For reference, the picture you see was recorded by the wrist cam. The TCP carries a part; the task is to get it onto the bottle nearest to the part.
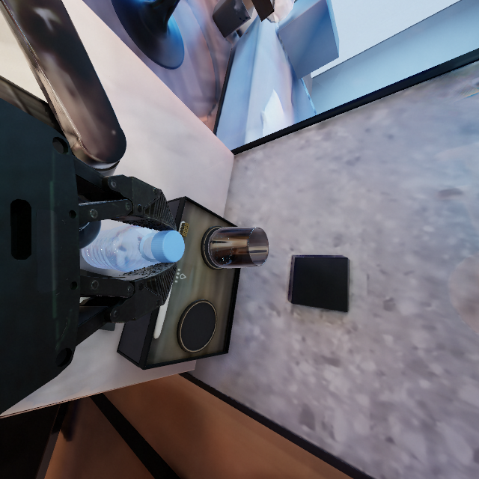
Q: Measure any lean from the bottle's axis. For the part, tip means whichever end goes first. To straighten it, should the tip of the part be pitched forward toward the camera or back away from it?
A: The tip should be pitched back away from the camera.
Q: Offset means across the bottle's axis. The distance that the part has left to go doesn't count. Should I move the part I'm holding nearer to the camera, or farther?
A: I should move it farther.
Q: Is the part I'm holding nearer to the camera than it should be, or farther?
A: It's nearer than it should be.
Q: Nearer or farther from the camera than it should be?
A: nearer
